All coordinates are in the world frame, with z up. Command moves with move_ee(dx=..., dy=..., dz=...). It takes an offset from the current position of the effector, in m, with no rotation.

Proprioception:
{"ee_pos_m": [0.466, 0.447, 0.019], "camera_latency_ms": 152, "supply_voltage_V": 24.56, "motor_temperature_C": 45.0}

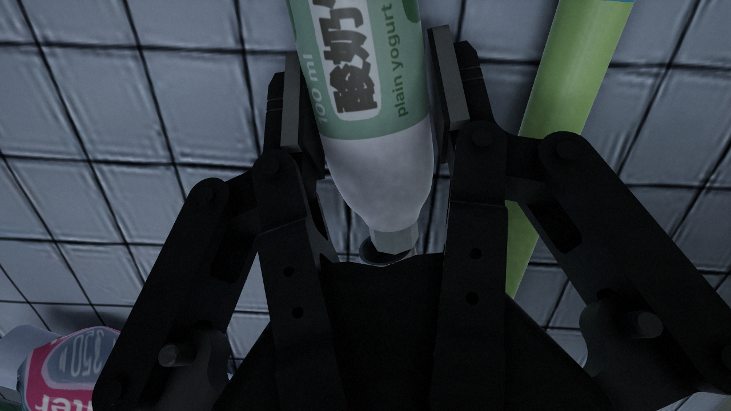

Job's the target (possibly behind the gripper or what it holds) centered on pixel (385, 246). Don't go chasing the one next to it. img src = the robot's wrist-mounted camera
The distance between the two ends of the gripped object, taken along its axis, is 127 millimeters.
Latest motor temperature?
45.0 C

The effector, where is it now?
[0.466, 0.447, 0.019]
